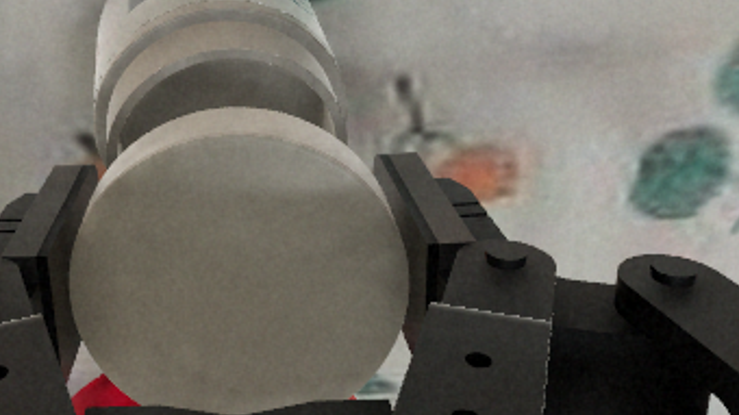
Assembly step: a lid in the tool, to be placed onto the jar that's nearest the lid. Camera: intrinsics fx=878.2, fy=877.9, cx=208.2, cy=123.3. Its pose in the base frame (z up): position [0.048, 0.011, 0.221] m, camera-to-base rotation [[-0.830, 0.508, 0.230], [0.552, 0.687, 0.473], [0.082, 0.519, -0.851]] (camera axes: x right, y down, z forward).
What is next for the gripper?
Swing the lid's tail end 4.3 deg right and 13.2 deg farther from the camera, pivoting on its leading end. Move the lid 0.12 cm right and 0.65 cm closer to the camera. Then push it straight on.
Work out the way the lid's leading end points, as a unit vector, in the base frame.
[0.03, 0.24, -0.97]
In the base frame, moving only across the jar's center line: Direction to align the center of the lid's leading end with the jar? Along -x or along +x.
-x
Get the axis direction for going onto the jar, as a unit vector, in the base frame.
[0.00, 0.00, -1.00]
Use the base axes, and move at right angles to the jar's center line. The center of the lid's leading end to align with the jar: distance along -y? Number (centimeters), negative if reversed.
0.54
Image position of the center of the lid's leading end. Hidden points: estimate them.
(237, 256)
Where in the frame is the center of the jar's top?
(227, 157)
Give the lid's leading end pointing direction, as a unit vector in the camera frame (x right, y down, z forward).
[0.03, -0.33, 0.94]
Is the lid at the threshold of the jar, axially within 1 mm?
No
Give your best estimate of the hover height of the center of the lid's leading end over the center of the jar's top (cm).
1.90 cm
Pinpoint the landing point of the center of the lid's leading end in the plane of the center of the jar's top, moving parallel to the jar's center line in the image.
(226, 187)
